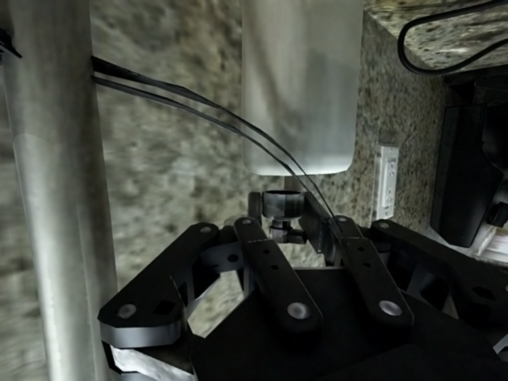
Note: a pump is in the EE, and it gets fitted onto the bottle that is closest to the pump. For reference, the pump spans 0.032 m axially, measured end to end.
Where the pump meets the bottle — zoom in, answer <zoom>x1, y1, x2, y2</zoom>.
<zoom>210, 140, 340, 270</zoom>
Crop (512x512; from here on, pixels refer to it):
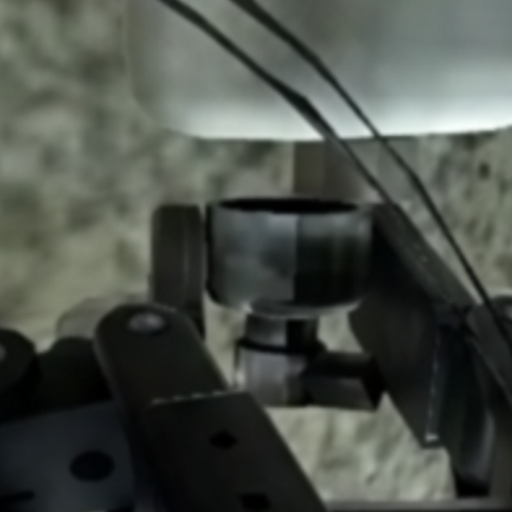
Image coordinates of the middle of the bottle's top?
(356, 193)
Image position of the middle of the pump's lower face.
(288, 201)
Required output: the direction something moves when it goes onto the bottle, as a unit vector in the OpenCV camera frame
[0.02, -0.99, -0.13]
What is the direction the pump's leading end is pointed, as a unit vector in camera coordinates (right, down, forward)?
[0.04, -0.99, -0.13]
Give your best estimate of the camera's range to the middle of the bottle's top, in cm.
16.4 cm
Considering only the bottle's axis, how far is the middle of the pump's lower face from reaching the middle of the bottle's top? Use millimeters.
1 mm
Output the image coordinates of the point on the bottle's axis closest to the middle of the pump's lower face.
(355, 202)
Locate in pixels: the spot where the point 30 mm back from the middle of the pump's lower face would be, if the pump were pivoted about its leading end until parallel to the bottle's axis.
(280, 392)
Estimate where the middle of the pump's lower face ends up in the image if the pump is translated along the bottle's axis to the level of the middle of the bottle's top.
(288, 193)
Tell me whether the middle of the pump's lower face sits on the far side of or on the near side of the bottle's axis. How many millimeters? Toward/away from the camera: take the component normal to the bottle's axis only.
Can't tell exactly from this view: probably between 10 mm to the near side and 4 mm to the far side. I'd look again from closer, or from another side.
